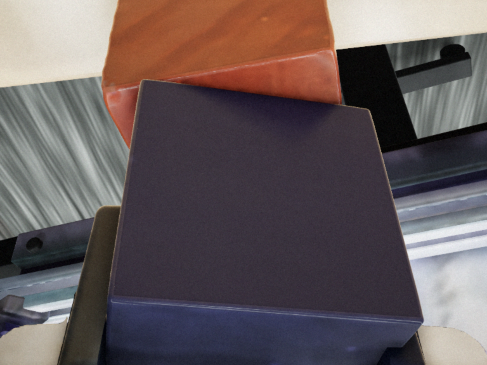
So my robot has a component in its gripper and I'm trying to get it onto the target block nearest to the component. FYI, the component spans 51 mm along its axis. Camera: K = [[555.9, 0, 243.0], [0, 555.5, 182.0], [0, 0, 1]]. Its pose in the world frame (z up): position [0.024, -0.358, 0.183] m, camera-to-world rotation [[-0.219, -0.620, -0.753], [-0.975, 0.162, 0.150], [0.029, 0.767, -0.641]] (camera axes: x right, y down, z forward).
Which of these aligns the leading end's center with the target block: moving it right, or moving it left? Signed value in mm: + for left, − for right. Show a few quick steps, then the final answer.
Leading end at (237, 171), target block at (239, 153)
Gap along the axis ≈ 0.9 mm
Pushed straight on, it lands at (237, 168)
Its miss has a component of 2.2 px left
Scale that way ≈ 4.19 px/mm
Offset = 2.2 / 4.19 = 0.5 mm
So: -0.5
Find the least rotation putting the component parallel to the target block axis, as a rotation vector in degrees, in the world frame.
[0, -1, 0]
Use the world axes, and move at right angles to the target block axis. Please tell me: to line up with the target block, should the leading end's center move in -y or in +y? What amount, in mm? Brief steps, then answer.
Move right ≈ 0.5 mm, along [-0.21, -0.98, 0.00]
Move away from the camera ≈ -5.1 mm, along [-0.98, 0.21, 0.00]
y: 0.5 × -0.98 + -5.1 × 0.21 = -1.6 mm
So: 1.6 mm -y
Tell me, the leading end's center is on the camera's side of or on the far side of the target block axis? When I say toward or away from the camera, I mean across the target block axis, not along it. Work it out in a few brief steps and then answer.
Leading end at (237, 171), target block at (239, 153)
Gap along the axis ≈ 0.9 mm
Pushed straight on, it lands at (237, 168)
Its miss has a component of 14.3 px away from the camera
Scale that way ≈ 2.81 px/mm
Offset = 14.3 / 2.81 = 5.1 mm
So: far side
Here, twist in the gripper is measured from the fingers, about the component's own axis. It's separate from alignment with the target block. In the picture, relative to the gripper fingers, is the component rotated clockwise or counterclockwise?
It's rotated clockwise.
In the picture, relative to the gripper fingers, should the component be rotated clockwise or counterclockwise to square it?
It should be rotated counterclockwise.
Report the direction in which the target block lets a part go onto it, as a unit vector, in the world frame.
[0.00, 0.00, -1.00]
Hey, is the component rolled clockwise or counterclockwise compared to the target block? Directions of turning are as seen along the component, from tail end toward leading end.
clockwise
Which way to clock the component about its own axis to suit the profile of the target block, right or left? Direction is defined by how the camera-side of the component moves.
left
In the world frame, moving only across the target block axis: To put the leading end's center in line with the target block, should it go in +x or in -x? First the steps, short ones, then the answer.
Move right ≈ 0.5 mm, along [-0.21, -0.98, 0.00]
Move away from the camera ≈ -5.1 mm, along [-0.98, 0.21, 0.00]
x: 0.5 × -0.21 + -5.1 × -0.98 = 4.9 mm
So: +x
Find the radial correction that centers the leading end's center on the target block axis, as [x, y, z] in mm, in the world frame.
[4.9, -1.6, 0.0]
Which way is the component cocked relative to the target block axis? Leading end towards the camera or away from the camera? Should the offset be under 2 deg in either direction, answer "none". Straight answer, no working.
none
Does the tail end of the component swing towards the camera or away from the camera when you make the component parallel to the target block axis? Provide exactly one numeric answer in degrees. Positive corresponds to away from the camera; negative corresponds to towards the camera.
1
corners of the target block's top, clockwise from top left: (96, 93), (332, 46), (351, 201), (173, 229)
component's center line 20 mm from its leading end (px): (239, 239)
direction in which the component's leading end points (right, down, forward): [-0.02, -0.75, 0.66]
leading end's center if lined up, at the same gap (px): (239, 156)
